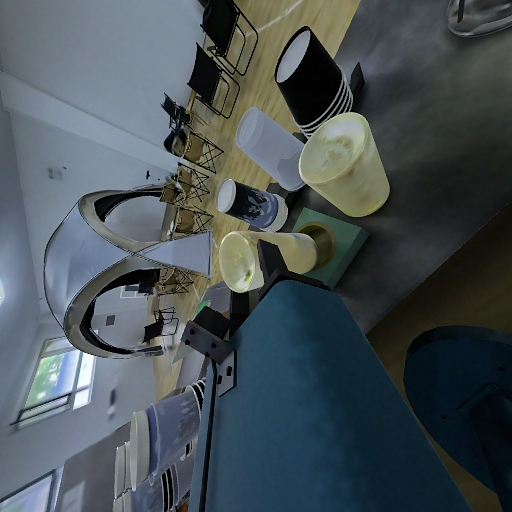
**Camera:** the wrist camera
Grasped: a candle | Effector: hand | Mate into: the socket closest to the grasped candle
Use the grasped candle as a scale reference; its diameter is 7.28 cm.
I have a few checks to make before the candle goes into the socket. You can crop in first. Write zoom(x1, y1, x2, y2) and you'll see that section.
zoom(190, 160, 350, 320)
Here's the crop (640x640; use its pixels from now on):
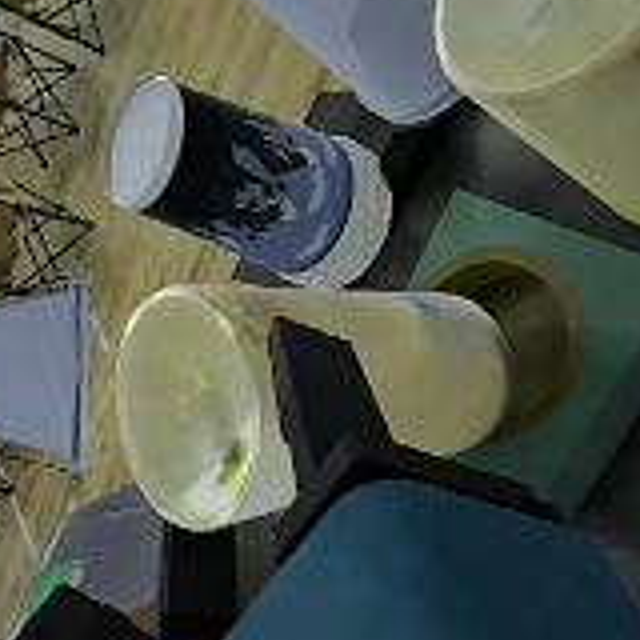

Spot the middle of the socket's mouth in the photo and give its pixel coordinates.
(481, 343)

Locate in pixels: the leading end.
(437, 373)

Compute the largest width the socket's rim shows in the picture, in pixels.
168 px

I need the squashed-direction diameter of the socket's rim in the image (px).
152 px

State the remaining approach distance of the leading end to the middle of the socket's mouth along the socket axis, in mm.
Unclear from this far: roughly 0 to 26 mm. A closer look would settle it.

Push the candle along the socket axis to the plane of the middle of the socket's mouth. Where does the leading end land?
(446, 375)

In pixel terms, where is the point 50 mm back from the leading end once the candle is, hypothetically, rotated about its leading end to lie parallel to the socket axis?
(370, 364)

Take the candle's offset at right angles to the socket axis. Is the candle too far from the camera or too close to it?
Too far from the camera, by 13.7 mm.

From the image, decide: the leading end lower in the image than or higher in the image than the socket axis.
Lower

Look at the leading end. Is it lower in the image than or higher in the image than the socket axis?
Lower

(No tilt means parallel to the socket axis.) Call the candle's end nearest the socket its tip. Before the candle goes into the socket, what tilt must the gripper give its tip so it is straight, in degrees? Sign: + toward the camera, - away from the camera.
+2.2°

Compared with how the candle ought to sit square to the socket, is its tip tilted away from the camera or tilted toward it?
Away from the camera

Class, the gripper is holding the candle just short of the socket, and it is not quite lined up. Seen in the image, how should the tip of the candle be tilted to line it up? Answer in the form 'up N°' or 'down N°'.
down 8.4°

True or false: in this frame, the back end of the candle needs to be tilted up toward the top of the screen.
True
